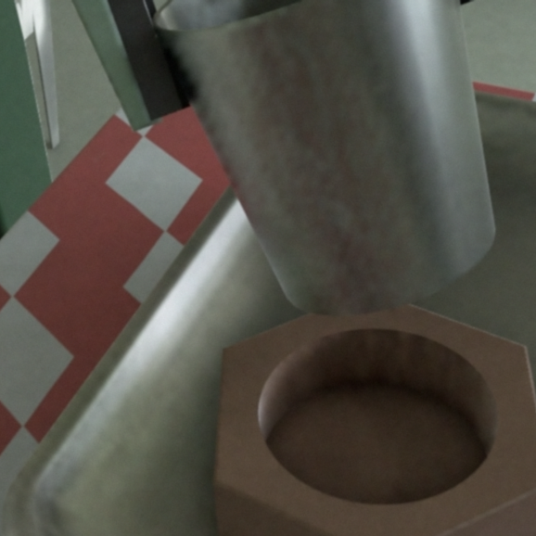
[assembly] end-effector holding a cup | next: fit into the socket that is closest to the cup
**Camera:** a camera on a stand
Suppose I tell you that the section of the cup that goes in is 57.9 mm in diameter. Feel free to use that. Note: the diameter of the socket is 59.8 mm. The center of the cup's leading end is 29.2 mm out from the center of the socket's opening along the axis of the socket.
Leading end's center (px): [387, 257]
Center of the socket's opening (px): [376, 410]
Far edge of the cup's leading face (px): [396, 209]
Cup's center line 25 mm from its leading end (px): [358, 168]
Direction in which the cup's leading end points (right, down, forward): [0.35, 0.82, 0.46]
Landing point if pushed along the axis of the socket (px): [382, 341]
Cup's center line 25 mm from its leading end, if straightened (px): [391, 176]
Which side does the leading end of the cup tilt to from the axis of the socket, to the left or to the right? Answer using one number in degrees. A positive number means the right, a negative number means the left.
18.6
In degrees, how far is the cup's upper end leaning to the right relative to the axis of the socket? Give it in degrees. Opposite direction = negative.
-18.6
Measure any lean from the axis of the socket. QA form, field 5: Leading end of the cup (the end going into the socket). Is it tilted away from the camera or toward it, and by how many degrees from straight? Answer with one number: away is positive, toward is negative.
-12.7°
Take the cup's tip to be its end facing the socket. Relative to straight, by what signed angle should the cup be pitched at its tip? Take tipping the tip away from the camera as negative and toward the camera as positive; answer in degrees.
-12.7°
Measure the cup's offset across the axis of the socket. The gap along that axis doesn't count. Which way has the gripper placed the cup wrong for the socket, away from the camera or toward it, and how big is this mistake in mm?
Away from the camera, 25.2 mm.
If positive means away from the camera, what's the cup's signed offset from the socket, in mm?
+25.2 mm
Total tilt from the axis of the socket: 22.3°
